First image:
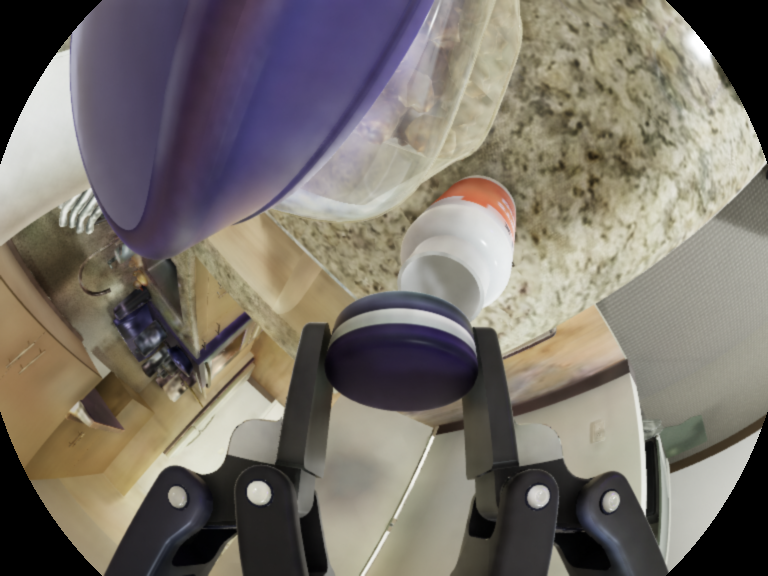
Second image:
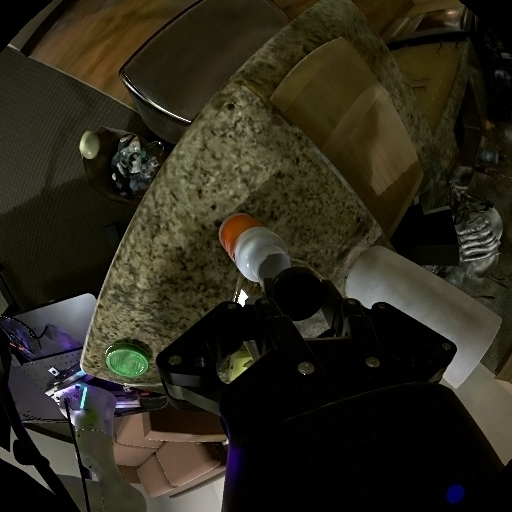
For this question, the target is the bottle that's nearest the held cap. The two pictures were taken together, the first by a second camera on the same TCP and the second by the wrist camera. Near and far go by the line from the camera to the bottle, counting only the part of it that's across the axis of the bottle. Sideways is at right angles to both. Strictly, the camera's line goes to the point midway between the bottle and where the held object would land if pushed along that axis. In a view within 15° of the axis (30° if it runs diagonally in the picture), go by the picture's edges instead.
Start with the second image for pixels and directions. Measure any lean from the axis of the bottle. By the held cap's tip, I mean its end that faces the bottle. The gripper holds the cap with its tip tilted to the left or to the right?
The tip is tilted to the right.

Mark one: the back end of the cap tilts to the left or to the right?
left

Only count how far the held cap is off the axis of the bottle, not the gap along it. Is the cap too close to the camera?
No.

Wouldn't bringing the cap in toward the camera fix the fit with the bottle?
Yes

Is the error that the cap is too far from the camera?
Yes

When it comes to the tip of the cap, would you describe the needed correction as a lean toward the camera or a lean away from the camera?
Toward

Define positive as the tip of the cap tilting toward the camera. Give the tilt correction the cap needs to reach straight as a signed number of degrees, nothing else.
19.3

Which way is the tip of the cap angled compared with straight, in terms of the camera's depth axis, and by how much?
Away from the camera, 19.3°
